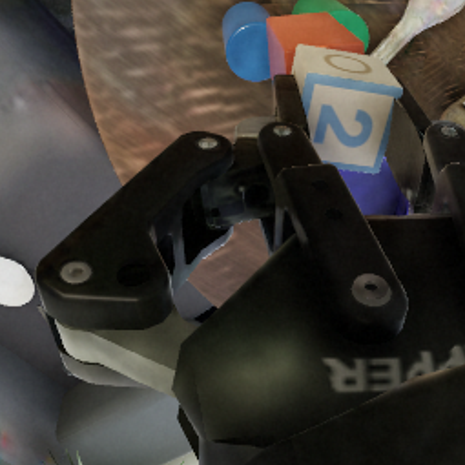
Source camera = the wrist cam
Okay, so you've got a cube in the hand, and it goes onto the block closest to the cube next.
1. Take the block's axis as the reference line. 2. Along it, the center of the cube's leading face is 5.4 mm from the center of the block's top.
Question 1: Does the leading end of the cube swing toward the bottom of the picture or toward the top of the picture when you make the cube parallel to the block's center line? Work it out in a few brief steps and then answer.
Leading end at (330, 90)
30 mm back along its center line: (345, 126)
If it were straight, that would be at (352, 123)
The difference has a component of 3.3 px toward the bottom of the picture
At about 3.04 px/mm, that's 3.3 / 3.04 = 1.1 mm
Its rear end leans asin(1.1 / 30) = 2° that way, so its leading end points toward the top of the picture
Answer: Down
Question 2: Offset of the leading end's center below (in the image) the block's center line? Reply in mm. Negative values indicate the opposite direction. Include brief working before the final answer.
Leading end at (330, 90), block at (327, 84)
Gap along the axis ≈ 5.4 mm
Pushed straight on, it lands at (327, 85)
Its miss has a component of 0.7 px toward the bottom of the picture
Scale that way ≈ 2.59 px/mm
Offset = 0.7 / 2.59 = 0.3 mm
Answer: 0.3
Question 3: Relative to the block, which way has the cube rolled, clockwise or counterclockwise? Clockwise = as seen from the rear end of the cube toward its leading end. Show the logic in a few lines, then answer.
Across its leading end, its midline runs from (288, 83) to (370, 96)
Matched to the block, that would run from (287, 93) to (371, 86)
So it's rolled about 14° clockwise
Answer: Clockwise
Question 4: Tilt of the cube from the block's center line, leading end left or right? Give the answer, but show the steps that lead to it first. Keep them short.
Leading end at (330, 90)
30 mm back along its center line: (345, 126)
If it were straight, that would be at (352, 123)
The difference has a component of 7.1 px left
At about 3.16 px/mm, that's 7.1 / 3.16 = 2.2 mm
Its rear end leans asin(2.2 / 30) = 4° that way, so its leading end points right
Answer: Right
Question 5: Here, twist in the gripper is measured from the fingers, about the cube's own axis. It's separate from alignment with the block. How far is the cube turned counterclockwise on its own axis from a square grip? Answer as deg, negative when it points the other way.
-8
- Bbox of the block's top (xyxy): [284, 41, 365, 126]
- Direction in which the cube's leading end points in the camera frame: [-0.02, -0.43, 0.90]
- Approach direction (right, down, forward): [-0.10, -0.40, 0.91]
